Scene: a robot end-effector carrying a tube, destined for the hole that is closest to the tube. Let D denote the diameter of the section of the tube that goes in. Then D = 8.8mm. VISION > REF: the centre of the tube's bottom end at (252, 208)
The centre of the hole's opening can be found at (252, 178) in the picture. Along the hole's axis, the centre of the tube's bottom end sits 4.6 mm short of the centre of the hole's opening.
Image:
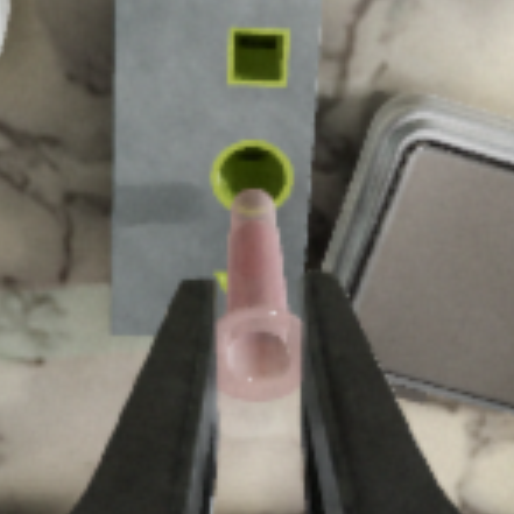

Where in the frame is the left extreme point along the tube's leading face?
(230, 208)
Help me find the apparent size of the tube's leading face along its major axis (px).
43 px
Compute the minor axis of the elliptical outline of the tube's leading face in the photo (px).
38 px
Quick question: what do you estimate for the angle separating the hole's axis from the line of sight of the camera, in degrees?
29 degrees
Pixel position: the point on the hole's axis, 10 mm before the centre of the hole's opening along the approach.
(253, 207)
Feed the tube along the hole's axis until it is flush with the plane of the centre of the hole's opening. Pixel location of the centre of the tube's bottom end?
(252, 194)
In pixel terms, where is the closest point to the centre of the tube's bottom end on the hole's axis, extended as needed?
(252, 191)
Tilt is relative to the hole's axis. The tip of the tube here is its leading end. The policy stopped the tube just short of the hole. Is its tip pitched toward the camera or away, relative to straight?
Its tip is pitched toward the camera.
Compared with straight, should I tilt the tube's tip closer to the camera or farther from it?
Farther from the camera.
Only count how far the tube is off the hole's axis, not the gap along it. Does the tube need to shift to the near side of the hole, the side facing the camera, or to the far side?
near
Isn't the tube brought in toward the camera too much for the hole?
No
